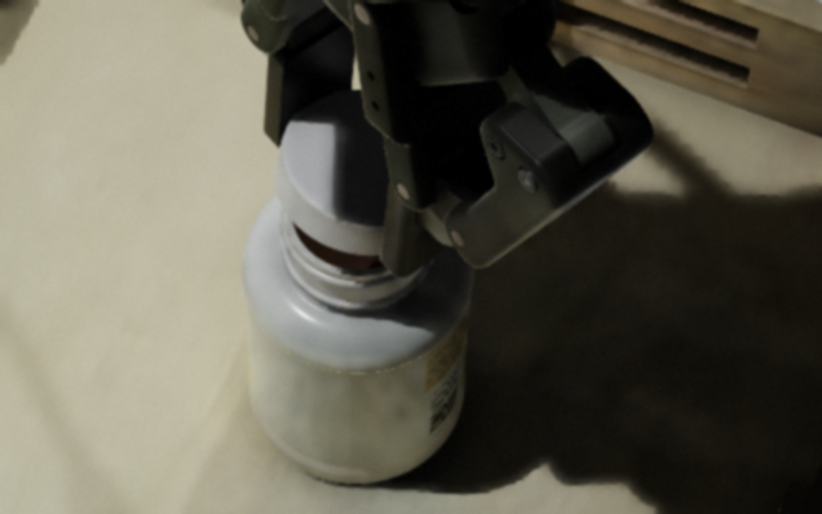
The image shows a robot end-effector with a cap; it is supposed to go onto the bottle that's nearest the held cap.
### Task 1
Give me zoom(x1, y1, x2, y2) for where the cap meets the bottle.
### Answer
zoom(170, 40, 480, 350)
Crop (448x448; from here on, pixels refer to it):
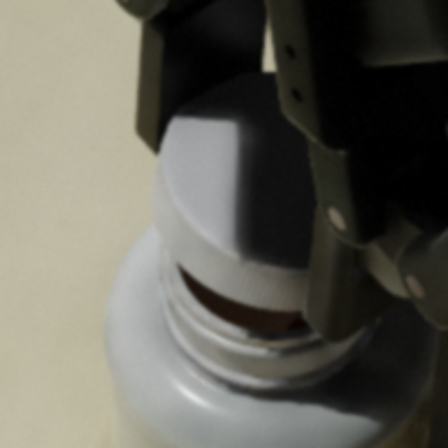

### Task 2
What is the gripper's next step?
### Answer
Swing the cap's top 10.5° to the left and 7.9° toward the viewer, pivoting on its leading end. Then slide it straight on.
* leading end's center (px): [273, 209]
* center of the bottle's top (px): [272, 246]
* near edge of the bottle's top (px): [271, 341]
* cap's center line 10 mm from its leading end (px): [285, 172]
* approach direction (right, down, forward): [-0.02, 0.47, 0.88]
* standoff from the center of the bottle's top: 11.6 mm
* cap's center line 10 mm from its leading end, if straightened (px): [273, 178]
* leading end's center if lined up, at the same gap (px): [272, 211]
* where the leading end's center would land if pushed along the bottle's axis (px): [273, 244]
